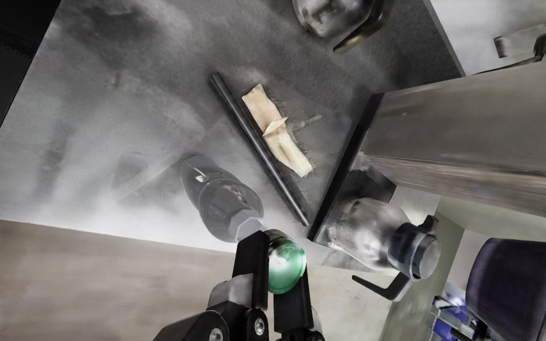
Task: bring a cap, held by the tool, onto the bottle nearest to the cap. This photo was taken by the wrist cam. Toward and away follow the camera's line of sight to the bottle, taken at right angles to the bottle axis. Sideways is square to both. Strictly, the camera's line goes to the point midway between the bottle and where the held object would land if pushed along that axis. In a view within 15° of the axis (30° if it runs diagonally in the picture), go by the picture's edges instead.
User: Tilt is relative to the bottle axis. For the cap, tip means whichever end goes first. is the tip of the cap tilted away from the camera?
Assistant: yes
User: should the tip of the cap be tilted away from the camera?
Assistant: no
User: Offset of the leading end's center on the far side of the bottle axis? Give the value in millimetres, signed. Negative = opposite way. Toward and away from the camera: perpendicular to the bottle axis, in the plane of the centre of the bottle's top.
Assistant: 9
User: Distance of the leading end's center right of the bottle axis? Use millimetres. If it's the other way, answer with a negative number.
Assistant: 1
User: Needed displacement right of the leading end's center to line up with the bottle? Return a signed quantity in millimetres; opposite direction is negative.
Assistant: -1
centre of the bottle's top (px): (252, 233)
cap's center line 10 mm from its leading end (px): (276, 259)
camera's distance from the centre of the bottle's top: 14.0 cm
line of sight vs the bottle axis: 35°
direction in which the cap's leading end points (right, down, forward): [-0.47, -0.09, 0.88]
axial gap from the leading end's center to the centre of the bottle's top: 14 mm
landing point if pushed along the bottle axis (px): (260, 241)
